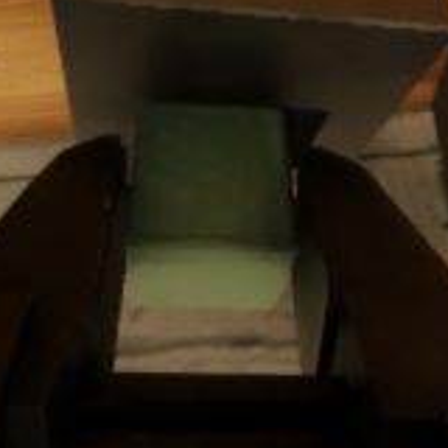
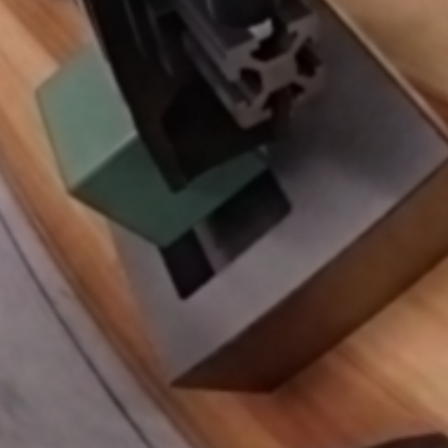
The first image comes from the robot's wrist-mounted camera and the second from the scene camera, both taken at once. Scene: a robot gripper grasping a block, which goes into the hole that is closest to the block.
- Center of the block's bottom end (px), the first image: (207, 141)
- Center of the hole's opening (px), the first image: (244, 138)
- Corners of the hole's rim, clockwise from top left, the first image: (182, 100), (331, 110), (295, 169), (171, 162)
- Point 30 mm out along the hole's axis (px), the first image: (249, 281)
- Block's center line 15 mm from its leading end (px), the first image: (207, 204)
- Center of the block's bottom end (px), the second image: (190, 160)
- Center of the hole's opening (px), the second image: (205, 200)
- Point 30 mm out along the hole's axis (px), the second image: (97, 151)
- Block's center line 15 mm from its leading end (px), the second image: (149, 128)
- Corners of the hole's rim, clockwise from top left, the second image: (134, 190), (229, 101), (294, 209), (181, 303)
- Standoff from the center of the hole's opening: 2.2 mm
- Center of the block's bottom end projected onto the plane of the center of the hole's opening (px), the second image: (197, 163)
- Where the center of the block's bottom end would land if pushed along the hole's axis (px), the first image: (207, 132)
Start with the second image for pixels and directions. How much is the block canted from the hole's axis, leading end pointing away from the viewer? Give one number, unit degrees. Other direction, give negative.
4
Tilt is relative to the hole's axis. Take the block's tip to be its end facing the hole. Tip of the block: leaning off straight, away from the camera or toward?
Away
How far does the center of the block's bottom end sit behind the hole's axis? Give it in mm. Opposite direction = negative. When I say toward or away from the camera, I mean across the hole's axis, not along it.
6.5
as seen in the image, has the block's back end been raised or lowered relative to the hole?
it's been raised.
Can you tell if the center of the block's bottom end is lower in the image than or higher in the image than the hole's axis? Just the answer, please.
Higher
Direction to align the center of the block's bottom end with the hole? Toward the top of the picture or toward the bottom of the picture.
Down
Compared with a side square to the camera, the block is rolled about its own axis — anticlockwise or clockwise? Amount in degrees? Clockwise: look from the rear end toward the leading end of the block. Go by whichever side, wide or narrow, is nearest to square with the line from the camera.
Clockwise, 17 deg
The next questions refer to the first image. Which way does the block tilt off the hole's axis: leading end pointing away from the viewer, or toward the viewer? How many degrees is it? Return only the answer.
Away, 9 deg
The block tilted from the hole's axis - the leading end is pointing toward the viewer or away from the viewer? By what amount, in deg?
Away, 9 deg
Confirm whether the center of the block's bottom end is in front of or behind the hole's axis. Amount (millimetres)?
In front, 3.4 mm
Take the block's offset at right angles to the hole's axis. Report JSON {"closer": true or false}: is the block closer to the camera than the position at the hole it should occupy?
{"closer": true}
